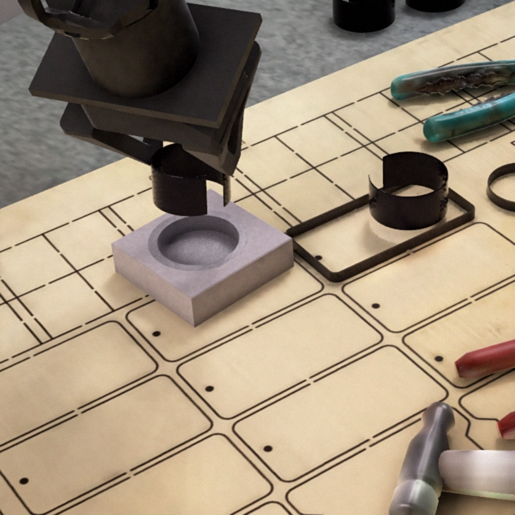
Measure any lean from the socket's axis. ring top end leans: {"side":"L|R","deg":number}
{"side":"R","deg":3.4}
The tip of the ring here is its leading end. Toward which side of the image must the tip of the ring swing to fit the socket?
Right
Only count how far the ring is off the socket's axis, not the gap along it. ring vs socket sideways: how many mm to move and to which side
1 mm, right
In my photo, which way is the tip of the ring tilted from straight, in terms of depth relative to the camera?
Toward the camera
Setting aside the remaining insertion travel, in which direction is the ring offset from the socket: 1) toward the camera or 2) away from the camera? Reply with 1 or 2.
2
